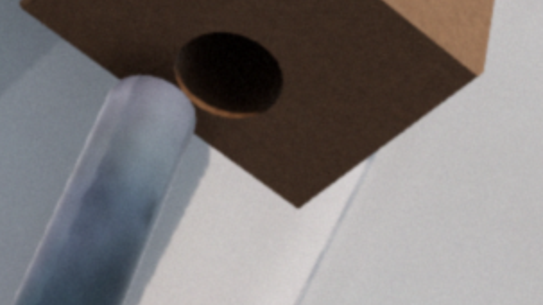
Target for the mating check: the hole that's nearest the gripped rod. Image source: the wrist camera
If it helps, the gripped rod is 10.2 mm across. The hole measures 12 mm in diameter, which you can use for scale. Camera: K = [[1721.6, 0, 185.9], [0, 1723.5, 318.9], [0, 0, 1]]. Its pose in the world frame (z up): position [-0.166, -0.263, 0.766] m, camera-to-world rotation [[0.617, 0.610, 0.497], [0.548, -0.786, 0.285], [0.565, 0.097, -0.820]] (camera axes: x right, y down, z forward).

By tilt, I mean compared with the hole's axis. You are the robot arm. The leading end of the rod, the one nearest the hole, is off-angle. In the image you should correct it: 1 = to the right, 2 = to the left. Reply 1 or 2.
2
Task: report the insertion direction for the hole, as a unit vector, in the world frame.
[0.00, 0.88, -0.48]
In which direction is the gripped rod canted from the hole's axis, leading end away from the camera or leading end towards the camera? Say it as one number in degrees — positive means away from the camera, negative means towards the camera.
-2
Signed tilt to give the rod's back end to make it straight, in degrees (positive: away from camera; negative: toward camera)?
-2°
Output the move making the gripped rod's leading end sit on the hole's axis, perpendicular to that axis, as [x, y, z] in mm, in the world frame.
[2.1, 4.0, 7.4]
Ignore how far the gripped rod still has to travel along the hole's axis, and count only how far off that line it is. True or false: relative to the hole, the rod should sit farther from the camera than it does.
False
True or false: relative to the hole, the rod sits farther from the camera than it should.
True
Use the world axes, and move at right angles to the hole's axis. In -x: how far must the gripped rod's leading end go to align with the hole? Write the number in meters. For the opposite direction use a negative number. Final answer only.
-0.0021
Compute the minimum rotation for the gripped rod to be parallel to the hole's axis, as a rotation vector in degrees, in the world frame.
[-4, 1, 1]
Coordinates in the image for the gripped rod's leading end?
(154, 105)
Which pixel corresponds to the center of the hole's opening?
(228, 76)
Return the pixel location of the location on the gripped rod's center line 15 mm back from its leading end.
(112, 201)
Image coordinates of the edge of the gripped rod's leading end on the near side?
(163, 73)
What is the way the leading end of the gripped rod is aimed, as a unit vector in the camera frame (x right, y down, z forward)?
[0.28, -0.74, 0.61]
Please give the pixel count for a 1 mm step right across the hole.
9.2
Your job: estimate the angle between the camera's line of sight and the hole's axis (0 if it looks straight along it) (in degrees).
42
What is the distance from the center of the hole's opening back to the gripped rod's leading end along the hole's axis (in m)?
0.0024
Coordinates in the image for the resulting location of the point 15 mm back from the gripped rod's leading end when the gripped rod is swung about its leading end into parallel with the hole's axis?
(122, 200)
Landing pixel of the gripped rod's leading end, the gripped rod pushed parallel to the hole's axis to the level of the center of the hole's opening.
(158, 91)
